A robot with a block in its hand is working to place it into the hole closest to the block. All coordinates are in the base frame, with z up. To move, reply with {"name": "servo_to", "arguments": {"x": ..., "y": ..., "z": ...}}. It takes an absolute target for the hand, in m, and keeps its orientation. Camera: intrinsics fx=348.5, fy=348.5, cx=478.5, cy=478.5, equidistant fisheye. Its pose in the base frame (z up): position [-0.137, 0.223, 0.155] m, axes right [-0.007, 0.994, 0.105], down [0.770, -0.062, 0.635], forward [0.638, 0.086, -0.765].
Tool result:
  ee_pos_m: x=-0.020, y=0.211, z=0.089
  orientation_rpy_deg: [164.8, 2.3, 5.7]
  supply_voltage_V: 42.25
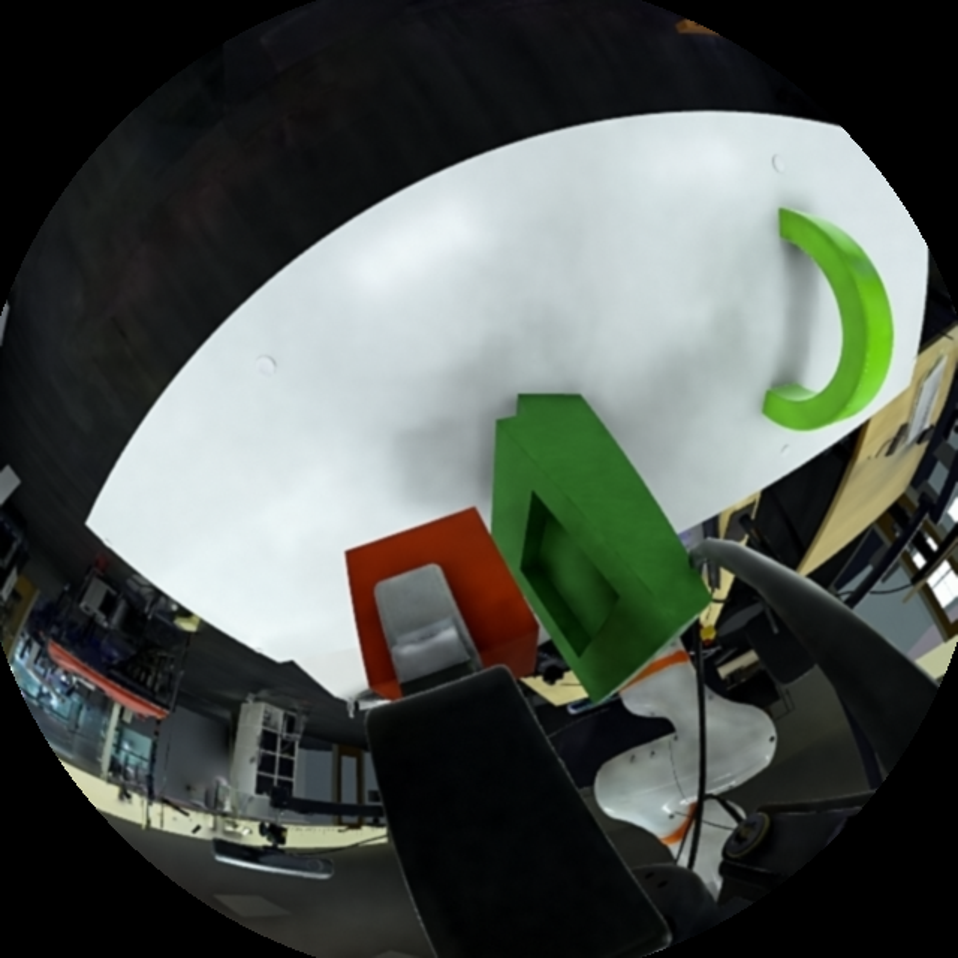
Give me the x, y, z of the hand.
x=-0.020, y=0.211, z=0.089
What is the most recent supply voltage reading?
42.25 V
